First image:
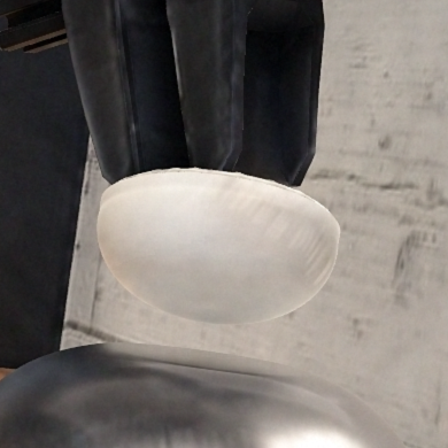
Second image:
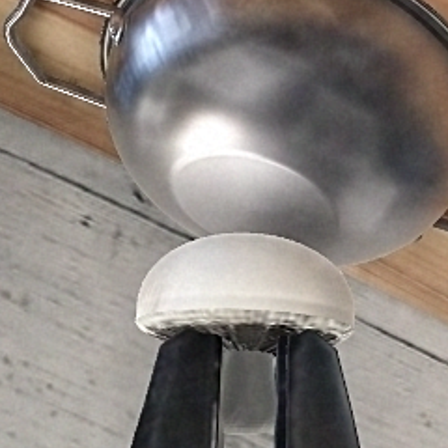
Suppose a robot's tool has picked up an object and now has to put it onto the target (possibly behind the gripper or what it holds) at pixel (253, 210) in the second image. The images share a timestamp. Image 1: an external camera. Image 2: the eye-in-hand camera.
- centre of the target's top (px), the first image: [206, 356]
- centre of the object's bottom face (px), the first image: [205, 311]
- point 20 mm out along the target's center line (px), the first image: [221, 249]
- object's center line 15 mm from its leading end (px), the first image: [217, 234]
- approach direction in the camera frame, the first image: [-0.14, 0.99, 0.06]
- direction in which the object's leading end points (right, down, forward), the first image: [-0.15, 0.95, -0.28]
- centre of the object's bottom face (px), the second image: [251, 243]
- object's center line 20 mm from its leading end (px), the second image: [245, 337]
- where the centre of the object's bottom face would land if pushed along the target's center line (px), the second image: [261, 212]
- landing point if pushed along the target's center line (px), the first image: [198, 355]

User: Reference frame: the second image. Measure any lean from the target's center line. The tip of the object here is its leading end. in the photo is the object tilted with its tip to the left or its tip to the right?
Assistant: left

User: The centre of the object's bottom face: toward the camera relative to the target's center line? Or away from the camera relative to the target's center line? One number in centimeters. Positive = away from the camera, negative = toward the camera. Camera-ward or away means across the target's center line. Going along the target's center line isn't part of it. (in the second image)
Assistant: -0.05

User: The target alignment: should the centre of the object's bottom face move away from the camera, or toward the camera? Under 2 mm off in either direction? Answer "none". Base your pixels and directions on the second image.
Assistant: none

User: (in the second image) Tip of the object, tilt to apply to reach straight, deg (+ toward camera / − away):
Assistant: -12°

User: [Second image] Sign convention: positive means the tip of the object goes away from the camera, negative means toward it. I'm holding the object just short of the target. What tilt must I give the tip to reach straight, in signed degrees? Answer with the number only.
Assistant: 12

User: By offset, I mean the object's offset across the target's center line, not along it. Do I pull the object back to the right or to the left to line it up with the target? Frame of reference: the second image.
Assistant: left

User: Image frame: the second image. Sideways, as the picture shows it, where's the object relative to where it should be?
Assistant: Too far right

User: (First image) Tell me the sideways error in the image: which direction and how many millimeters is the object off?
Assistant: Left, 1.5 mm

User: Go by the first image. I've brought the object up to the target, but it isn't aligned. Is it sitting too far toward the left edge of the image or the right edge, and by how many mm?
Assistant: The left edge, 1.5 mm
